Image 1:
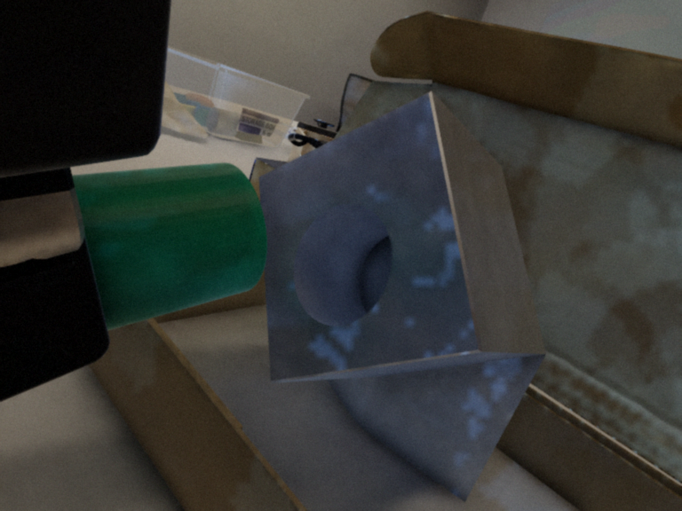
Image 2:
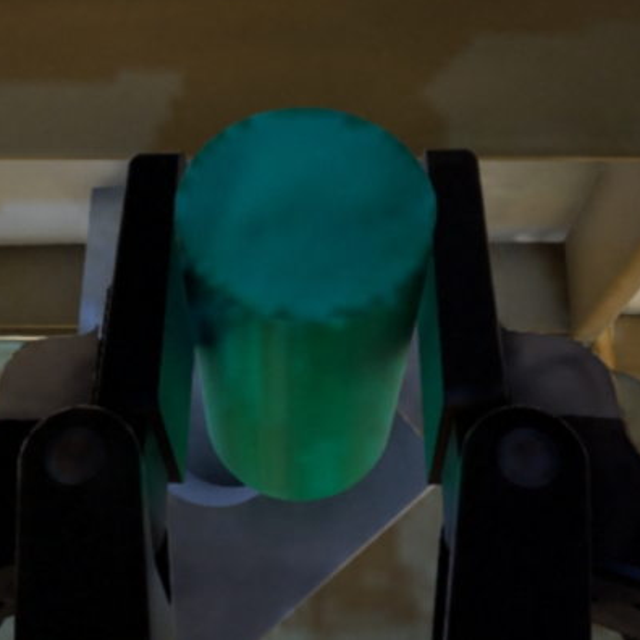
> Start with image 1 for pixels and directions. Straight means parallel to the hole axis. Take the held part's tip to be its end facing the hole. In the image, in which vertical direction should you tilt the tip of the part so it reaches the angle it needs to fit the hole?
Down
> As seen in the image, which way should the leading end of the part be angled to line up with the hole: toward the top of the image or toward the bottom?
bottom
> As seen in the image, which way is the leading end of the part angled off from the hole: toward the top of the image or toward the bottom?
top
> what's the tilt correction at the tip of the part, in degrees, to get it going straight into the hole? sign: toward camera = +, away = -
-9°
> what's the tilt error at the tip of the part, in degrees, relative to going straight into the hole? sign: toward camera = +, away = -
+9°
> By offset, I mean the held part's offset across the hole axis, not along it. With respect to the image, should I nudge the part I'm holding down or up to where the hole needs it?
down
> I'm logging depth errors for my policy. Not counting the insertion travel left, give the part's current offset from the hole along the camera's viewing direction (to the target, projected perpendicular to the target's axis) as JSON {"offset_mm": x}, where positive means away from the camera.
{"offset_mm": 16.7}
